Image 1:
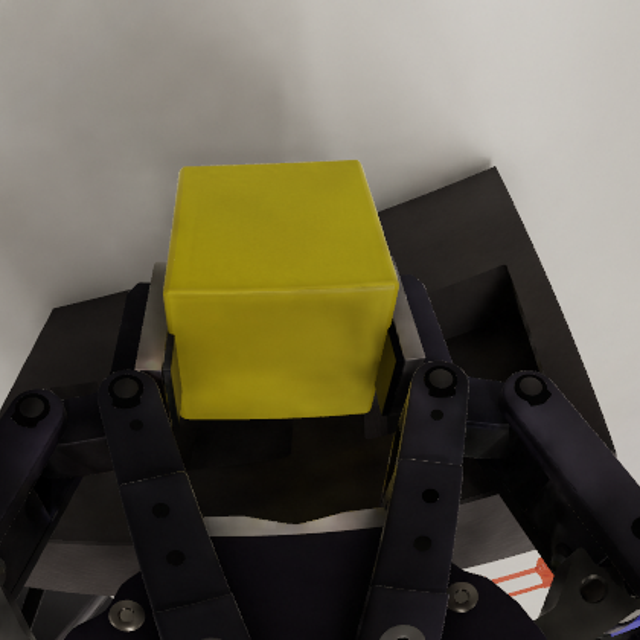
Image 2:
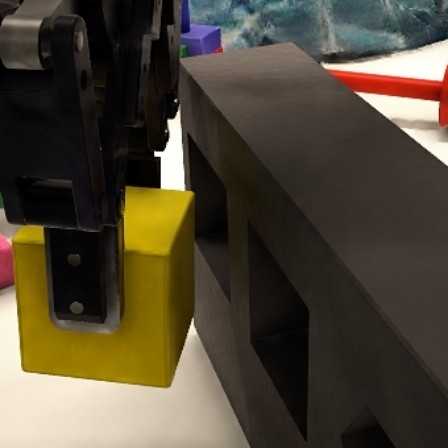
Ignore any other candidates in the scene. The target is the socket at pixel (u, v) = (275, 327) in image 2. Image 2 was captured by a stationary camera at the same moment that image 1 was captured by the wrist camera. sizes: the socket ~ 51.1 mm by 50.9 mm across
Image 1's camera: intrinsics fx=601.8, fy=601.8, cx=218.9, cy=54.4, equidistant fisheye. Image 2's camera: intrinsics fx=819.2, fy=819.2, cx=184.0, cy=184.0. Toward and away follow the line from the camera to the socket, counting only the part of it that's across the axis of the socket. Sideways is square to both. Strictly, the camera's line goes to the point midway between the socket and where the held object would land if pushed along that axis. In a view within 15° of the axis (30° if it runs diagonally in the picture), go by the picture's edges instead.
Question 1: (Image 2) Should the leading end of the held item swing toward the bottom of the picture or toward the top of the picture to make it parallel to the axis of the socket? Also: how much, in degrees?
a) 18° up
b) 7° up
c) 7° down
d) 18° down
a
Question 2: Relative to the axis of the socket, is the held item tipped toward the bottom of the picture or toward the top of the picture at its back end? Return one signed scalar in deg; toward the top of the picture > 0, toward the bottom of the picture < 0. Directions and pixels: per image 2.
18
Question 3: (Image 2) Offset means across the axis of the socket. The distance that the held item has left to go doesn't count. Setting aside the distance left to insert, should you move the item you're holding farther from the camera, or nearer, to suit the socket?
Nearer
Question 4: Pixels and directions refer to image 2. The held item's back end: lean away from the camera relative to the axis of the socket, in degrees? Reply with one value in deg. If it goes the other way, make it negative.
19
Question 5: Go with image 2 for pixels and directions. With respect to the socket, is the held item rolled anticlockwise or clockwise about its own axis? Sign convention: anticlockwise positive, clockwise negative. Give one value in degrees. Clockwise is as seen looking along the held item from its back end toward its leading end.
6
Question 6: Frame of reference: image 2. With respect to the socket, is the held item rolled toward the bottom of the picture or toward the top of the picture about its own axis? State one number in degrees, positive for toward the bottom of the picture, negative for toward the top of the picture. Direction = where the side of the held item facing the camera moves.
-6
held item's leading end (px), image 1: (272, 351)
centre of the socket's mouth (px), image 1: (223, 404)
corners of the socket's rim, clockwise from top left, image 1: (172, 362), (299, 332), (290, 456), (140, 475)
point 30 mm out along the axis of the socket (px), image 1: (177, 347)
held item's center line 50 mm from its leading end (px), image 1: (275, 218)
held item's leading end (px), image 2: (184, 286)
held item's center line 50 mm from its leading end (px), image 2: (41, 272)
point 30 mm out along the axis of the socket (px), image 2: (183, 348)
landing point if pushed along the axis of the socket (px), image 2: (246, 273)
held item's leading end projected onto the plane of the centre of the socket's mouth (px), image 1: (301, 393)
